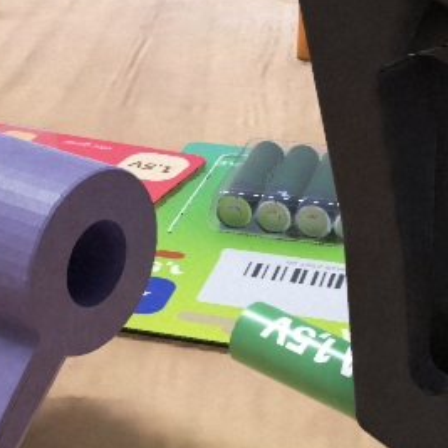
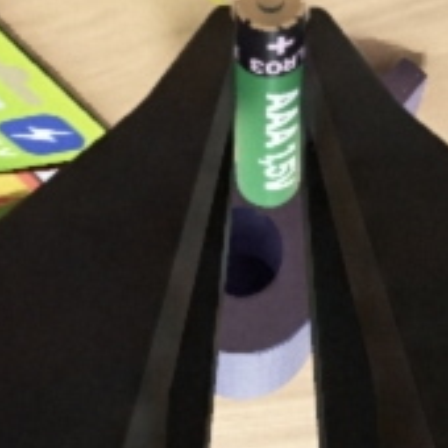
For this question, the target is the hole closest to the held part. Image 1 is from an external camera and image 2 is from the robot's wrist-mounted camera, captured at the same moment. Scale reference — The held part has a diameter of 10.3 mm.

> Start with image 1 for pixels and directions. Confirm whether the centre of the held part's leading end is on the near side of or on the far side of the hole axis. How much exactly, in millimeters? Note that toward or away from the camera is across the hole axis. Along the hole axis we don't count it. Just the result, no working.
4.1 mm to the near side

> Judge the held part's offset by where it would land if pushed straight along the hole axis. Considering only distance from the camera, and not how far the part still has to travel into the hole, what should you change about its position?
Move it farther from the camera

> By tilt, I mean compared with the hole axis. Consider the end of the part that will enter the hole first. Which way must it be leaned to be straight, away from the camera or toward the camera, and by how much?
Away from the camera, 4°

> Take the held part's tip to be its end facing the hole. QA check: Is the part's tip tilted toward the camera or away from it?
The tip is tilted 4° toward the camera.

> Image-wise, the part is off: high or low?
Low

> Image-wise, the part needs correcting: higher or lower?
Higher
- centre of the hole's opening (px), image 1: [97, 263]
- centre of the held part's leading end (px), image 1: [246, 330]
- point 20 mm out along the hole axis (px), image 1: [189, 295]
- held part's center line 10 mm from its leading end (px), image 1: [299, 355]
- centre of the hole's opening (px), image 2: [241, 249]
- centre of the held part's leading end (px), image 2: [267, 177]
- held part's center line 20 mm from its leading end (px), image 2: [268, 105]
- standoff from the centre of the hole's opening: 34.6 mm
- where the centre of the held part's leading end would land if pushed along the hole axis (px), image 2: [265, 252]
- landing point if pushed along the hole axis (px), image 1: [79, 270]
